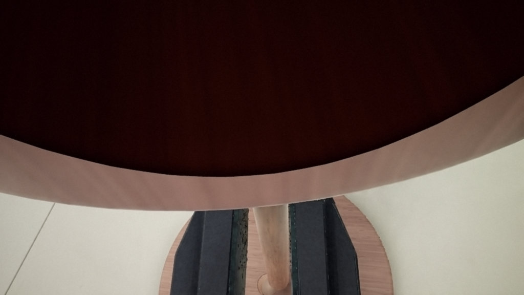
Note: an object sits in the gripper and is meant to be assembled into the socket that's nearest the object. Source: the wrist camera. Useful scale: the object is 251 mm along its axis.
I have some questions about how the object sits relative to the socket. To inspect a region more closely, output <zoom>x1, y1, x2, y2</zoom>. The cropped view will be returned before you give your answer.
<zoom>240, 195, 340, 295</zoom>
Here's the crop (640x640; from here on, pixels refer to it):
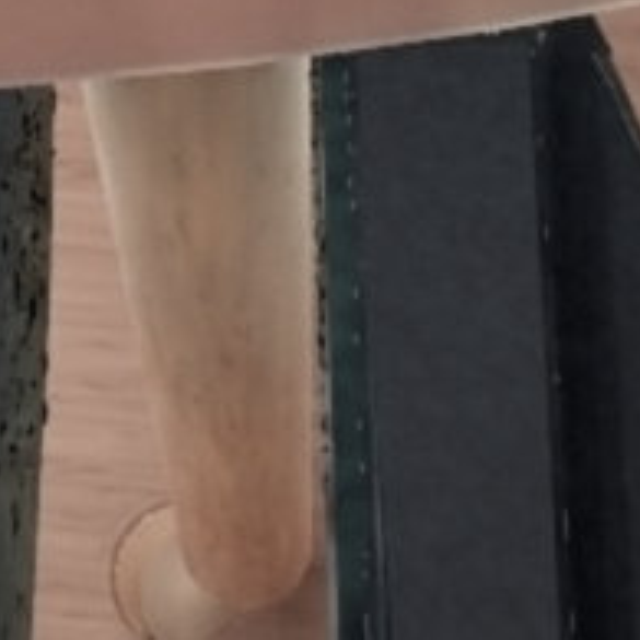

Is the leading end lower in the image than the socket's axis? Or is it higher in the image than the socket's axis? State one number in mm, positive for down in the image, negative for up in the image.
-1.1

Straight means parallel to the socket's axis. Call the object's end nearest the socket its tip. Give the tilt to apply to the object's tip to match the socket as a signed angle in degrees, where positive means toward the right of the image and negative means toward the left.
+11.8°

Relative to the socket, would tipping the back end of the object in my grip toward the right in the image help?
No
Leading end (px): (246, 542)
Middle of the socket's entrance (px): (177, 571)
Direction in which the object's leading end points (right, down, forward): [0.06, 0.47, 0.88]
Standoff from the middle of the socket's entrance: 5.9 mm
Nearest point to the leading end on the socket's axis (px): (161, 559)
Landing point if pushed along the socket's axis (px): (260, 555)
